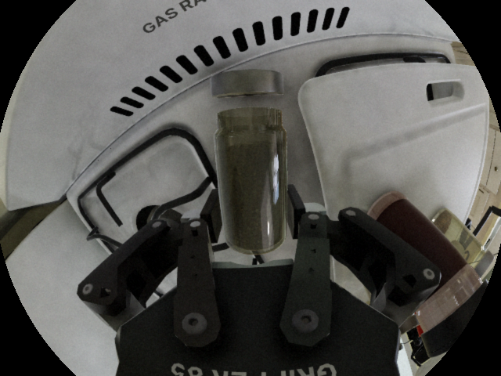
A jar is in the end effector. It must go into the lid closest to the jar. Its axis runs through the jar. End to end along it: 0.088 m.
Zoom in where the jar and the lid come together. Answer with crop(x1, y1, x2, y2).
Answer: crop(120, 30, 340, 250)
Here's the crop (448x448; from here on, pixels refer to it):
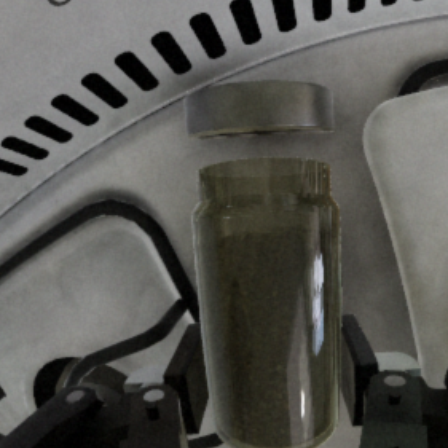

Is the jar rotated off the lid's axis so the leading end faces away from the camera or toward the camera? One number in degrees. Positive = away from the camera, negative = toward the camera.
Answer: +12

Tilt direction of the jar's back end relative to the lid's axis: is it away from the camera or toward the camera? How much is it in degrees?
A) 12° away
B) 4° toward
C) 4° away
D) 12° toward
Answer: D

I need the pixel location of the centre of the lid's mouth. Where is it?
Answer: (259, 133)

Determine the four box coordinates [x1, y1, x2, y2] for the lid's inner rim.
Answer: [193, 129, 327, 138]

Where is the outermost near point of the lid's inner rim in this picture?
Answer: (259, 130)

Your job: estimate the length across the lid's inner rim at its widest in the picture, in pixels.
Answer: 134 px

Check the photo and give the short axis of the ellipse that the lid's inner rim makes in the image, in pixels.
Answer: 5 px

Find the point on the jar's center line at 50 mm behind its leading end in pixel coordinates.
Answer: (271, 326)

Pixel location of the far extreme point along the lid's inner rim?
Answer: (260, 135)

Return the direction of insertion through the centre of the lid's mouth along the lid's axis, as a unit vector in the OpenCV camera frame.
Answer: [-0.05, -0.88, -0.47]

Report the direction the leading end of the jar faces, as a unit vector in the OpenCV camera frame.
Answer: [-0.05, -0.96, -0.27]

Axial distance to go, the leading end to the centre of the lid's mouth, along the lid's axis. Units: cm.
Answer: 1.11 cm

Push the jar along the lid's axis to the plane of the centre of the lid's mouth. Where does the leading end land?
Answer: (261, 132)

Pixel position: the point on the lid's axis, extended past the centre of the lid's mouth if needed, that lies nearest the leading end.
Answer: (261, 167)
